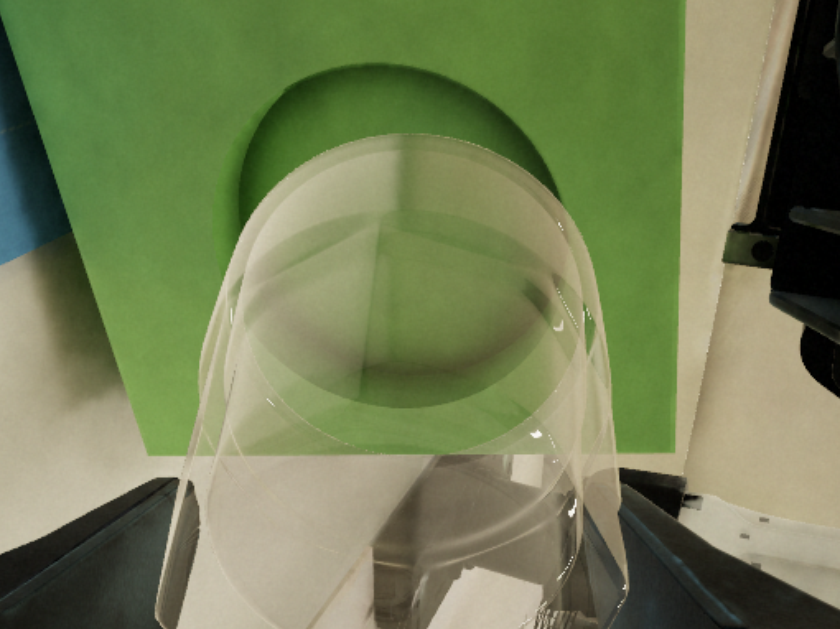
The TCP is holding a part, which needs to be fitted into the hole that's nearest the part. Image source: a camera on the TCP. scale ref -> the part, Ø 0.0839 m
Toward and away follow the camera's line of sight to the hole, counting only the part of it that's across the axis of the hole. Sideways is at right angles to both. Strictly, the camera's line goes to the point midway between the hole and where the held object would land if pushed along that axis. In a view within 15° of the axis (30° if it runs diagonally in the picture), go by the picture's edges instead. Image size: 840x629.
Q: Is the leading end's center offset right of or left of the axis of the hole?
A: right
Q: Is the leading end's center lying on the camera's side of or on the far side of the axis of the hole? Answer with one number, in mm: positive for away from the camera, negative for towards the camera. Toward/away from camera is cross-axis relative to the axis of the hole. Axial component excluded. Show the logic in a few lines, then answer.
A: Leading end at [411, 316], hole at [385, 253]
Gap along the axis ≈ 10.7 mm
Pushed straight in, it lands at [419, 297]
Its miss has a component of 23.6 px away from the camera
Scale that way ≈ 3.82 px/mm
Offset = 23.6 / 3.82 = 6.2 mm
Final answer: 6.2
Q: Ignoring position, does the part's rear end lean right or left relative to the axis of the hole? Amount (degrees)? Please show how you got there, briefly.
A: Leading end at [411, 316]
50 mm back along its center line: [401, 439]
If it were straight, that would be at [361, 435]
The difference has a component of 37.8 px right
At about 5.58 px/mm, that's 37.8 / 5.58 = 6.8 mm
Its rear end leans asin(6.8 / 50) = 8° that way, so its leading end points left
Final answer: 8° right
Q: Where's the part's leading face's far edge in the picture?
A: [343, 451]
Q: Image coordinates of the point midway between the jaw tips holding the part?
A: [392, 469]
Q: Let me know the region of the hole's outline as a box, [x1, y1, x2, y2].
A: [212, 64, 568, 408]
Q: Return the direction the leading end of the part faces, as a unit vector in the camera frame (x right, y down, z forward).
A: [0.03, -0.51, 0.86]
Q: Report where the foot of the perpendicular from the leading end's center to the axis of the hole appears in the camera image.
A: [375, 270]
